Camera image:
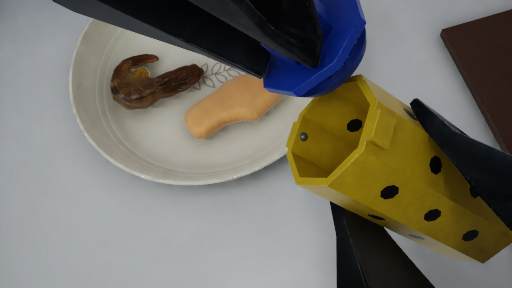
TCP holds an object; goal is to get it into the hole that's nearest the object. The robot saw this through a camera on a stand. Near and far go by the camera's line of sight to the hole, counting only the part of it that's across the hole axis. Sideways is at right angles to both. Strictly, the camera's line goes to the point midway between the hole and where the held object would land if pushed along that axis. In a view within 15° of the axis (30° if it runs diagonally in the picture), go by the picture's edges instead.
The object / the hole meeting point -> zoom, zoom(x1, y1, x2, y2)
zoom(180, 0, 440, 260)
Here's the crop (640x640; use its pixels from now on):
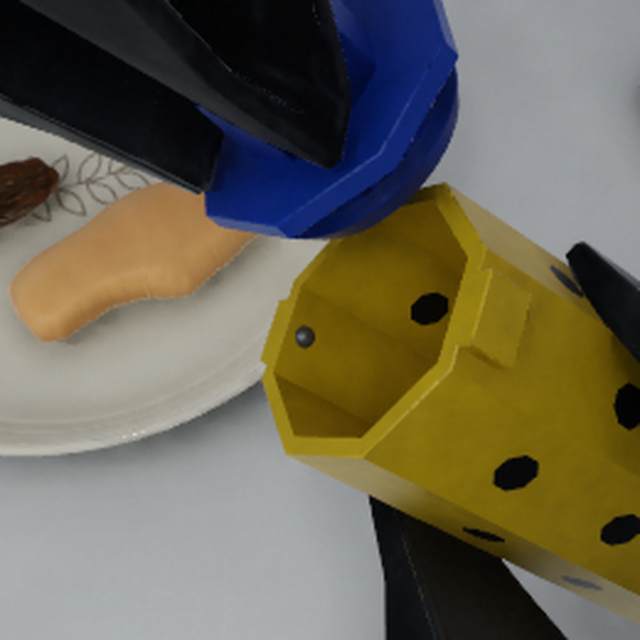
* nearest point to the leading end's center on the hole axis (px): x=329, y=301
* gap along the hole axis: 7.1 mm
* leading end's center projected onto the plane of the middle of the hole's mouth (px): x=399, y=171
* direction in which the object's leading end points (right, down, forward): [0.69, 0.48, 0.55]
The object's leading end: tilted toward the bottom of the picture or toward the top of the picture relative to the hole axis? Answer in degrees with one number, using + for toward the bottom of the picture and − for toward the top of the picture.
8
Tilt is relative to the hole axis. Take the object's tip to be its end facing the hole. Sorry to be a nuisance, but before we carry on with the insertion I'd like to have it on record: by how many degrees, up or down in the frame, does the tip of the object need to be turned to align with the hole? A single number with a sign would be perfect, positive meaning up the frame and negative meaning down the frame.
+8°
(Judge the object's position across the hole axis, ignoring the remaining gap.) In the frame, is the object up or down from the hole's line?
It's up from the line in the frame.
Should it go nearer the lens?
Yes
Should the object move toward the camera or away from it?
toward
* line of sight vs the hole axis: 56°
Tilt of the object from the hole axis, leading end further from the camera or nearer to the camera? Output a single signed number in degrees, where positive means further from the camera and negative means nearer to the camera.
4
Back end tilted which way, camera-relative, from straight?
Toward the camera.
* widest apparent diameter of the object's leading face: 227 px
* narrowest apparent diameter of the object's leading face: 123 px
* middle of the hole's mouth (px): x=362, y=320
